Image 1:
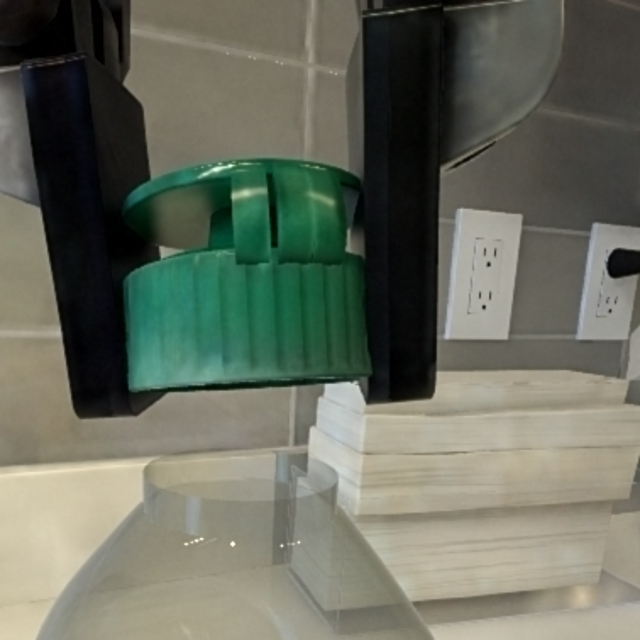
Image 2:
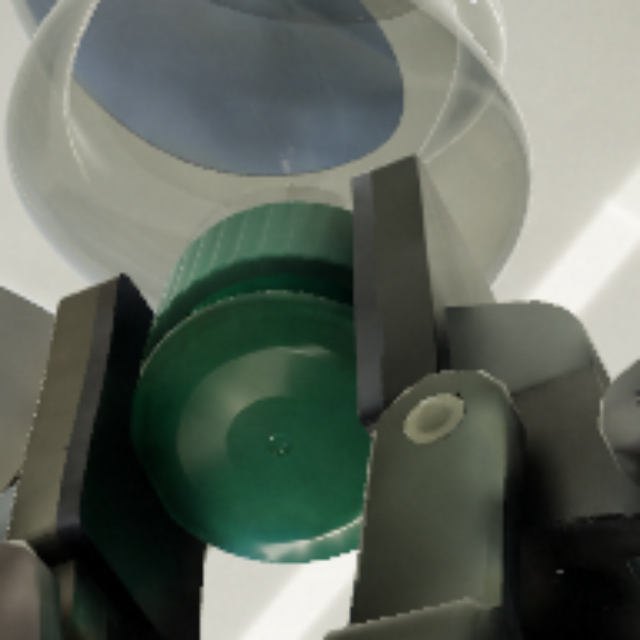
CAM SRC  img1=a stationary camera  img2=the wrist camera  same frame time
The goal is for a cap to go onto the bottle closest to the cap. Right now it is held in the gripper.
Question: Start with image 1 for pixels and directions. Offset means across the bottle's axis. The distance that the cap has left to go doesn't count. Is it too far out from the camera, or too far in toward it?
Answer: Too far out from the camera, 1.5 mm.
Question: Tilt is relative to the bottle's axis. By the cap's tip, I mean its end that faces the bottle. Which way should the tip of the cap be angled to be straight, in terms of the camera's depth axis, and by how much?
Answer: Away from the camera, 9°
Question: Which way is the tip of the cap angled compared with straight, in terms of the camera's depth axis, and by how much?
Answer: Toward the camera, 9°
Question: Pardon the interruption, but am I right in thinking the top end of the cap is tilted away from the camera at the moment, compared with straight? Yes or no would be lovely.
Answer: Yes
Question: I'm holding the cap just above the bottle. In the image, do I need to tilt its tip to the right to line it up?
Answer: No
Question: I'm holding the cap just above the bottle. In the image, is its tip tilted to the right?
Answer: Yes
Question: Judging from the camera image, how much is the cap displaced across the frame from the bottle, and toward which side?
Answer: 1.4 mm toward the right
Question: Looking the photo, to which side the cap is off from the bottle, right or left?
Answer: Right
